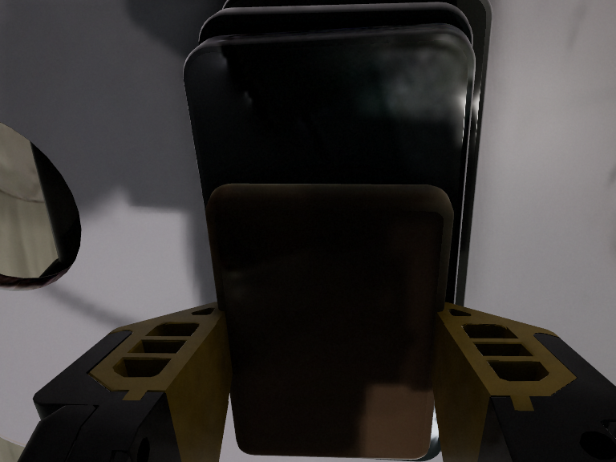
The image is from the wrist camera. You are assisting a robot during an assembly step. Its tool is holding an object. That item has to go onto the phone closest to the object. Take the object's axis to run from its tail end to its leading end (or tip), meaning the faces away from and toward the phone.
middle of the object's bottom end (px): [330, 322]
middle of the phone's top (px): [332, 293]
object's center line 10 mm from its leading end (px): [330, 344]
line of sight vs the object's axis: 38.8 degrees
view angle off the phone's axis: 36.9 degrees
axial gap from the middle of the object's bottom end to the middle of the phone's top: 6.6 mm
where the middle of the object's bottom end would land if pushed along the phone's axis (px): [333, 309]
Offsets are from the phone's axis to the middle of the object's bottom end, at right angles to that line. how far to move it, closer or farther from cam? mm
closer, 6.1 mm
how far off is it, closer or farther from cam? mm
farther, 6.1 mm
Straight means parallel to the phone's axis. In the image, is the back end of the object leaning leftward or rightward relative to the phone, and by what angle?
Rightward, 5.2°
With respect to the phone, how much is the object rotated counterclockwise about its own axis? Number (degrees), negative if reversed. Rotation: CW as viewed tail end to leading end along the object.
-1.4
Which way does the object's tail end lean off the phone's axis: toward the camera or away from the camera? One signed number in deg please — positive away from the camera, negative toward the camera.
-1.3
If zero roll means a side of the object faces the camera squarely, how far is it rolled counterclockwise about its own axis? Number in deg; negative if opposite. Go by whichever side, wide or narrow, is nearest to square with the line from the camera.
1.6
